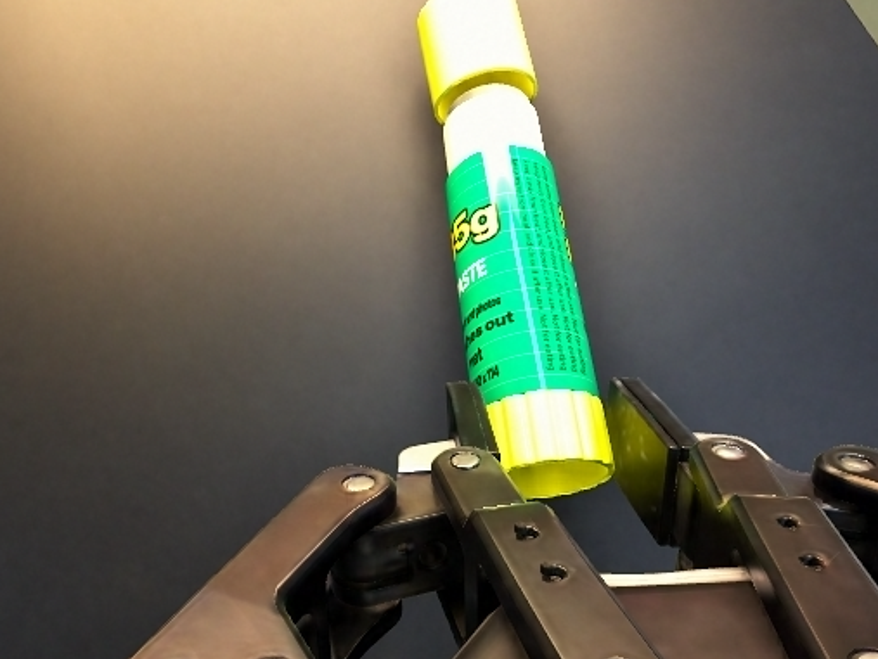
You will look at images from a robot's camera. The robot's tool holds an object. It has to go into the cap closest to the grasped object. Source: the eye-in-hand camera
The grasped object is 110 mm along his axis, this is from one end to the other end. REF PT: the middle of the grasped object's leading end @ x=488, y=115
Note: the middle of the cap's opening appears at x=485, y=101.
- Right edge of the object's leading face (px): x=530, y=104
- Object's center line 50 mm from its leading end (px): x=511, y=260
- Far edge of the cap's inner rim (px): x=491, y=126
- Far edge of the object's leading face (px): x=494, y=144
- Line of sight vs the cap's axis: 58°
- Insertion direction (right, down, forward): [-0.17, -0.96, 0.24]
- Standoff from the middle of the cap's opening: 4 mm
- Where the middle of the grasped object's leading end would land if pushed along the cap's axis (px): x=485, y=104
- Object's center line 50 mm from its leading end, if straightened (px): x=524, y=275

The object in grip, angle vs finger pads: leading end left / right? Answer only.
Left

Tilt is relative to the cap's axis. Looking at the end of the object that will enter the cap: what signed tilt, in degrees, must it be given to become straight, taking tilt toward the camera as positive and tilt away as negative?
12°

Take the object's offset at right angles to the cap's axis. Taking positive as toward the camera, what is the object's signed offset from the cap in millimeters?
-2 mm

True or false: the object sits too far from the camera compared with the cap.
True

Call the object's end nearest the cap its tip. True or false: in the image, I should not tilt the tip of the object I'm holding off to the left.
False

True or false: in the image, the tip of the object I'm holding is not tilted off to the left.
True
